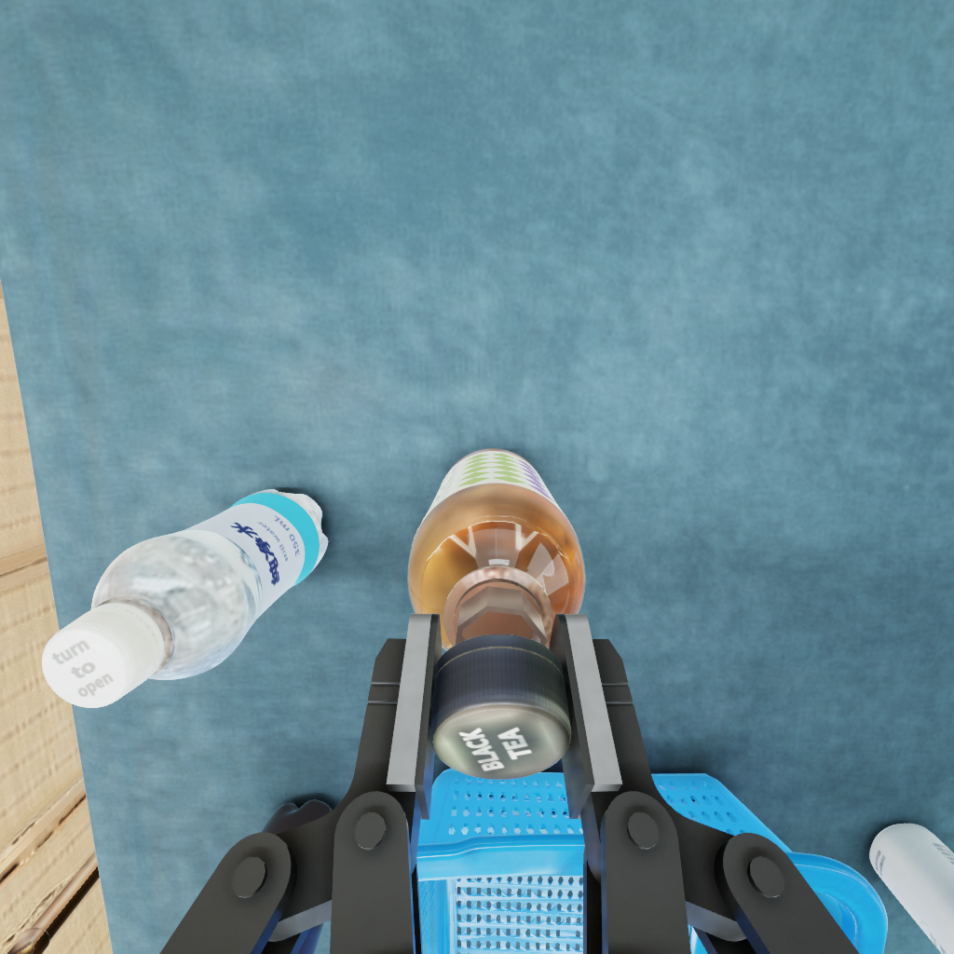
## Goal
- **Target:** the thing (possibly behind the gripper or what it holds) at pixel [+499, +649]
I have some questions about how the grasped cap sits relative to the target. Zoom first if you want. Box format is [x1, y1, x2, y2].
[390, 530, 640, 780]
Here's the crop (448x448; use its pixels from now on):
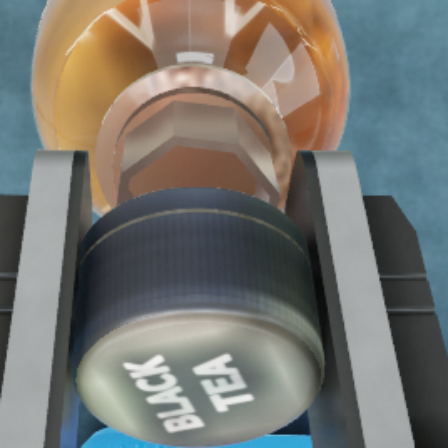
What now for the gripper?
Tilt the grasped cap's rear end 22.4 degrees towards the camera, pivoting on its leading end. Then push it straight on.
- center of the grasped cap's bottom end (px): [193, 262]
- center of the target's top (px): [195, 214]
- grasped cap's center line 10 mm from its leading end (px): [196, 335]
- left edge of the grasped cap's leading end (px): [78, 266]
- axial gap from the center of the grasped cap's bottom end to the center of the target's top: 12.5 mm
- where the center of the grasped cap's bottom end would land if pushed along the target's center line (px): [191, 213]
